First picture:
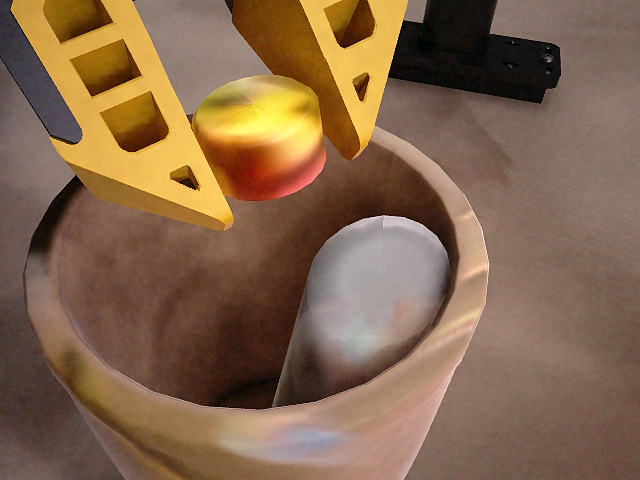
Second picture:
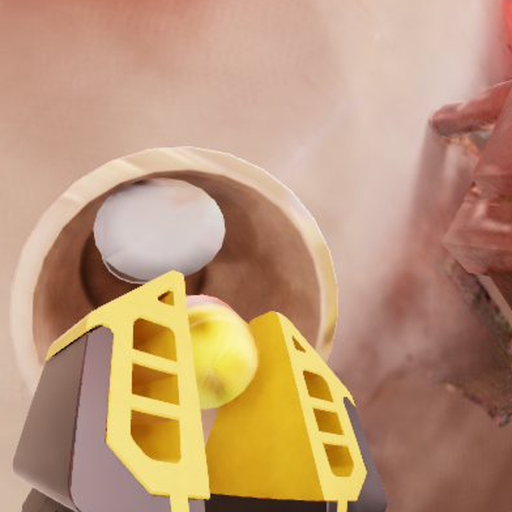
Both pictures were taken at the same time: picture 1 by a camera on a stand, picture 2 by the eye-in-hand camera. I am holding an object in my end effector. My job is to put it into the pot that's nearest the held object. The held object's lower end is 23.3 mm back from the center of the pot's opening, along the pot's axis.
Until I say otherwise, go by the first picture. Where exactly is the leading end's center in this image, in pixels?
(266, 161)

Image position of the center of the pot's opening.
(262, 227)

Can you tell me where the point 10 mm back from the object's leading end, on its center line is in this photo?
(259, 128)

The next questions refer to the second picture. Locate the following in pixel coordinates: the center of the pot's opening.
(186, 325)

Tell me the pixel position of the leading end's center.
(194, 341)

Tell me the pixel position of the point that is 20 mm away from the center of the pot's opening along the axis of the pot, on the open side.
(198, 342)

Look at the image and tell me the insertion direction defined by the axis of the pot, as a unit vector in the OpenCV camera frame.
[-0.27, -0.12, 0.96]

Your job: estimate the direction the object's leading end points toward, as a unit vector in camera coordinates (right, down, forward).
[-0.32, -0.25, 0.91]

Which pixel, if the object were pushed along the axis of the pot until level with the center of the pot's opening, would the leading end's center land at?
(180, 322)

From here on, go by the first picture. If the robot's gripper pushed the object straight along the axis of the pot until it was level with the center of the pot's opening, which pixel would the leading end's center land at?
(269, 225)

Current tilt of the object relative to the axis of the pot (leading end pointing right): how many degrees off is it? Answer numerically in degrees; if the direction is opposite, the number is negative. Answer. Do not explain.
8.5

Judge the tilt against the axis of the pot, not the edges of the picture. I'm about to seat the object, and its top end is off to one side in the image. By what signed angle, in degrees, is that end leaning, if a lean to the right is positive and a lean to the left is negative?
-8.5°

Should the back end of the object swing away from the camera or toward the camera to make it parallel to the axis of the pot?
toward

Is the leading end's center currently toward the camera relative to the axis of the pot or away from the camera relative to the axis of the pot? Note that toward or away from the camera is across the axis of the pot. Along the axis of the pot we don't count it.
away

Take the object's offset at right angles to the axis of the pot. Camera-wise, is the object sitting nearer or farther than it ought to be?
farther
